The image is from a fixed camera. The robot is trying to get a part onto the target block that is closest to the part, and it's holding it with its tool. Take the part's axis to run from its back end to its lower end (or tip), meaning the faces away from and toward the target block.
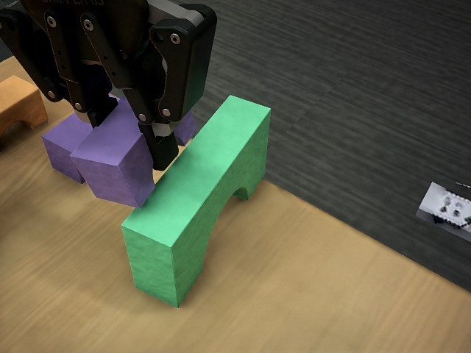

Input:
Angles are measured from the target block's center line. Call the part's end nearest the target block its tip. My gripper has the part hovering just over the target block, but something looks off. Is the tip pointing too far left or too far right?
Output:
Too far right.
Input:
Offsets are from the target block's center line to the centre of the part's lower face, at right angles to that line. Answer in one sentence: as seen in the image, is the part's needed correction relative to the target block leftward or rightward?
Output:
Its needed correction is rightward.
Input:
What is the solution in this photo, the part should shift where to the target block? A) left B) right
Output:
B
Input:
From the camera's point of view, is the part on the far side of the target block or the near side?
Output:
The near side
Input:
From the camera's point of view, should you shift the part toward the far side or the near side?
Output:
The far side
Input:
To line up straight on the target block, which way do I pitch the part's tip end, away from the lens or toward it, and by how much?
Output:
Away from the lens, 3.0°
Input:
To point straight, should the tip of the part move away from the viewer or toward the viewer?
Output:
away
